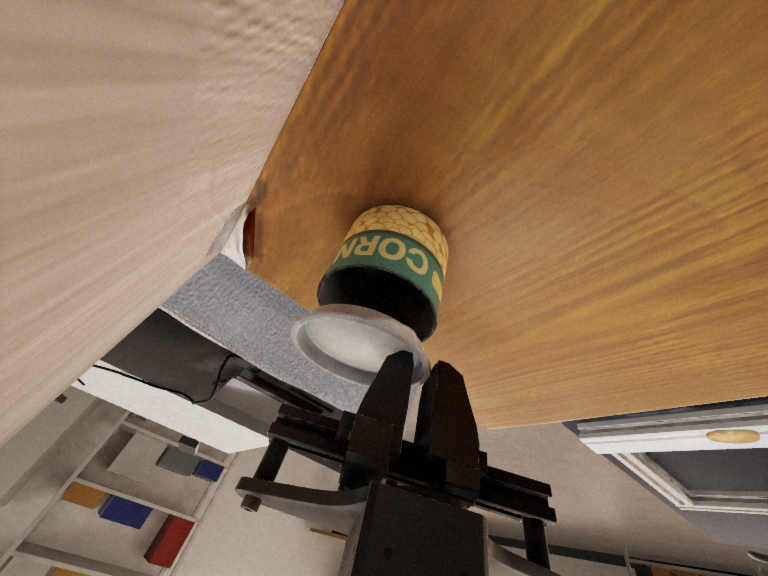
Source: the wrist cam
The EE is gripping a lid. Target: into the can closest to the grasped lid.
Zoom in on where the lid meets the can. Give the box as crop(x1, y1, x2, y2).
crop(260, 210, 470, 420)
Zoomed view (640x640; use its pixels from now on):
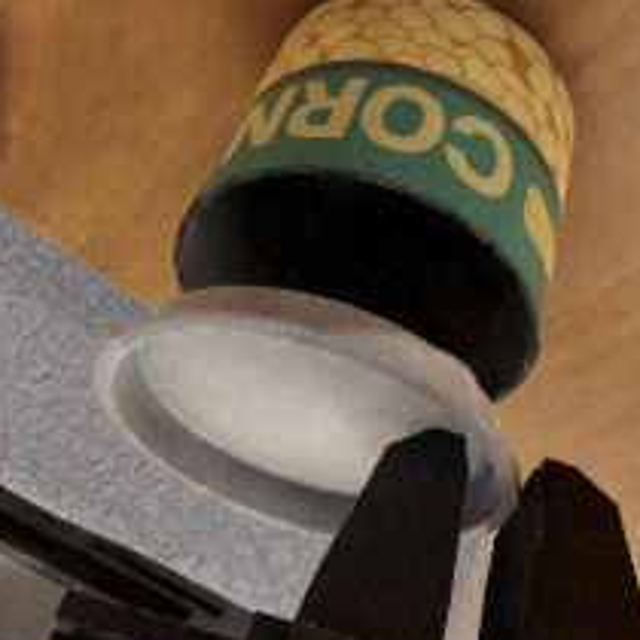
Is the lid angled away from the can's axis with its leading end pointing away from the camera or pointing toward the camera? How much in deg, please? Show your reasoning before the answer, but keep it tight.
If it were straight, the lid would be seen about 59° from end-on
It's seen about 63° from end-on
Its back end leans 63 - 59 = 4° away from the camera, so its leading end points toward the camera
Answer: 4 degrees toward
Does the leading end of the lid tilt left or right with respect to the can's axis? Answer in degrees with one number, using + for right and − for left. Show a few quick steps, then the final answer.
Leading end at x=315, y=402
10 mm back along its center line: x=296, y=459
If it were straight, that would be at x=296, y=457
The difference has a component of 1.2 px right
At about 6.65 px/mm, that's 1.2 / 6.65 = 0.2 mm
Its back end leans asin(0.2 / 10) = 1° that way, so its leading end points left
Answer: -1
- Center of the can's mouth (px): x=351, y=310
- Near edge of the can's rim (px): x=394, y=189
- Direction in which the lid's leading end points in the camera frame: [0.25, -0.75, 0.62]
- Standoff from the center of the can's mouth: 19.6 mm
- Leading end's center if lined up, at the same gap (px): x=317, y=404
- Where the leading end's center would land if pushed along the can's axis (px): x=349, y=309
